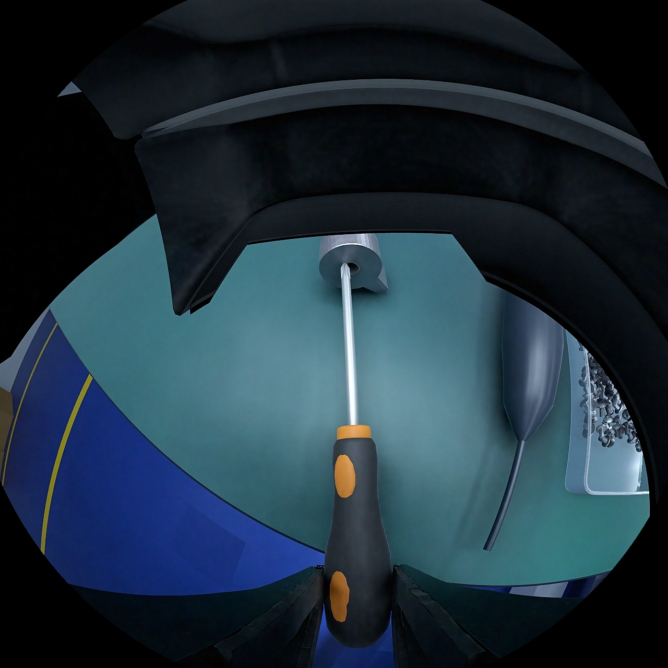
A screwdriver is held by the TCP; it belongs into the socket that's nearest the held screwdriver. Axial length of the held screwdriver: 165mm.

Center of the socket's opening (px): (350, 268)
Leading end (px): (344, 263)
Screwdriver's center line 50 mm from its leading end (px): (350, 352)
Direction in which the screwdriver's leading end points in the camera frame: [-0.02, -0.85, 0.52]
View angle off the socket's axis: 44.3°
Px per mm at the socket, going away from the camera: 1.4
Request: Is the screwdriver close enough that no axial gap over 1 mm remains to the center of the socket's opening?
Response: Yes
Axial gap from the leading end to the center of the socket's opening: 0.5 mm
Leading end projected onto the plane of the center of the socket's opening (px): (344, 263)
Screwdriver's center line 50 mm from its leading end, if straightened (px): (348, 352)
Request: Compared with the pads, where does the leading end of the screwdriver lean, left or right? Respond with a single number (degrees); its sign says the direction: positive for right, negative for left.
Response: -2.0
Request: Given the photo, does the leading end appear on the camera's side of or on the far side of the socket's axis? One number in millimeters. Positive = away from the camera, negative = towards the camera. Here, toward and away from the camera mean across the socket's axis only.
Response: -4.1
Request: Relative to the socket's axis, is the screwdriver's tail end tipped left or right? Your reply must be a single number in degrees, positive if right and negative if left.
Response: 0.8
